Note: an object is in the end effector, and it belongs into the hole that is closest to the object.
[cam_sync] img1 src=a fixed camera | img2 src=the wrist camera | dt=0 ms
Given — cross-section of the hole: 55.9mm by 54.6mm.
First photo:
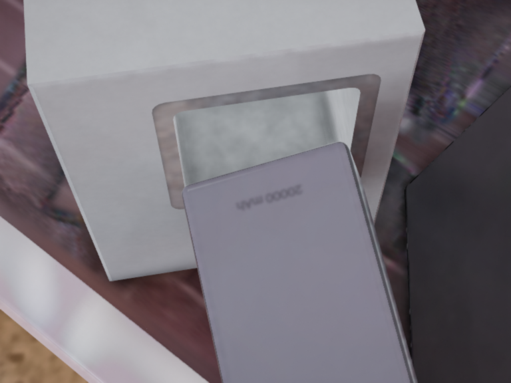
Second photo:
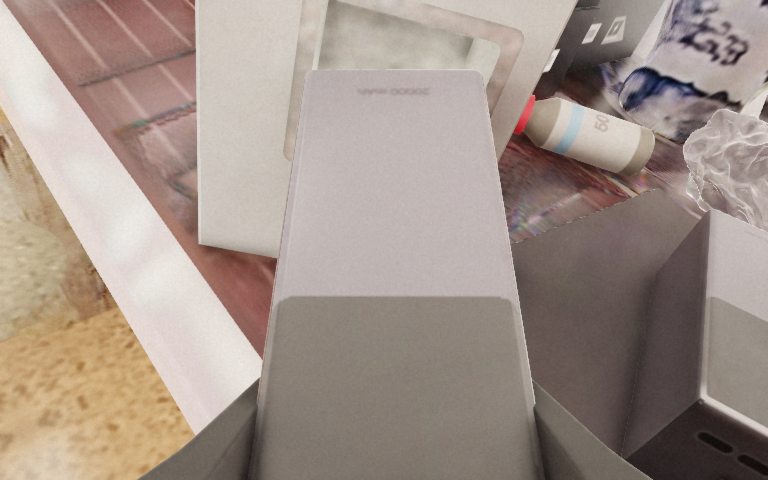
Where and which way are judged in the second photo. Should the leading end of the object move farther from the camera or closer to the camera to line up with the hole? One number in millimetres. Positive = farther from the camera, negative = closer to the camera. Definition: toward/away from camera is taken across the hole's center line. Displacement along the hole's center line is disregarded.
-4
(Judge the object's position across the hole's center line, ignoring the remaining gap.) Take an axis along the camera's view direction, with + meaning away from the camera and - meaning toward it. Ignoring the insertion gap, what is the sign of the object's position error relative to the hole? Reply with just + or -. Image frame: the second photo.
+
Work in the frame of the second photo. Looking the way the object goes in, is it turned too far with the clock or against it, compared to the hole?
Against it
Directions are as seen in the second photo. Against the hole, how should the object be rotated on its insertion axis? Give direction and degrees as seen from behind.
Clockwise 14°
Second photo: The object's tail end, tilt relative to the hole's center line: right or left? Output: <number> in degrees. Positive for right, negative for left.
1
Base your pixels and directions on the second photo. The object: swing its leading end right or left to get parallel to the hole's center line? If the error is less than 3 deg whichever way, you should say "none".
none
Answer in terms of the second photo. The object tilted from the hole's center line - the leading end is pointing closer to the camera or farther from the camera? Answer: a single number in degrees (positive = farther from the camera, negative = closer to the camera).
-13
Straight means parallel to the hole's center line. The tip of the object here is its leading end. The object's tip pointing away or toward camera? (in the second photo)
toward
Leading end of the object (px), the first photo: (275, 181)
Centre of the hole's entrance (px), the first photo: (267, 148)
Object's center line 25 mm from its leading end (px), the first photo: (294, 256)
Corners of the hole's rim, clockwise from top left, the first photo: (172, 112), (361, 86), (345, 177), (187, 201)
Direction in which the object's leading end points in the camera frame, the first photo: [-0.22, -0.94, 0.27]
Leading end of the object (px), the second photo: (392, 129)
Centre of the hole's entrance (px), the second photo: (392, 102)
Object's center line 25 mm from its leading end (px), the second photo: (393, 189)
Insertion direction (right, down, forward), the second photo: [0.02, -0.69, 0.72]
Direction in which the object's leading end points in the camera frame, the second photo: [0.01, -0.83, 0.55]
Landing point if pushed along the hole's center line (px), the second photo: (393, 113)
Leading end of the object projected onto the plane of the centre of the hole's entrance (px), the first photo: (270, 154)
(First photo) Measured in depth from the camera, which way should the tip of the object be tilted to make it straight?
Away from the camera
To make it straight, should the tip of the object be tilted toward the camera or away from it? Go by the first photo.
The tip should be tilted 12° away from the camera.
